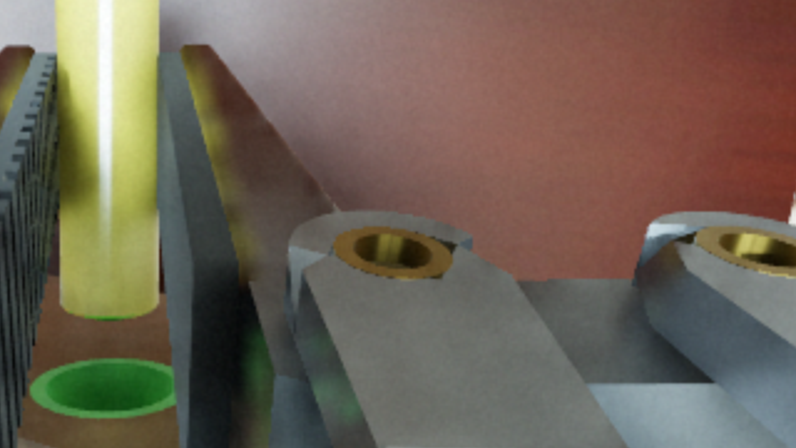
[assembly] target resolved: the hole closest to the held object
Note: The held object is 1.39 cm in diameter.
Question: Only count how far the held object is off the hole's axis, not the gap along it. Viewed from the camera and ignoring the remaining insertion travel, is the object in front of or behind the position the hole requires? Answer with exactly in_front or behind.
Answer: behind

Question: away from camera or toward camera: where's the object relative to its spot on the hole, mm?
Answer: away from camera, 9 mm

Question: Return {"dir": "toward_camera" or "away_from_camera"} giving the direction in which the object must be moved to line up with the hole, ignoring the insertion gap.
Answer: {"dir": "toward_camera"}
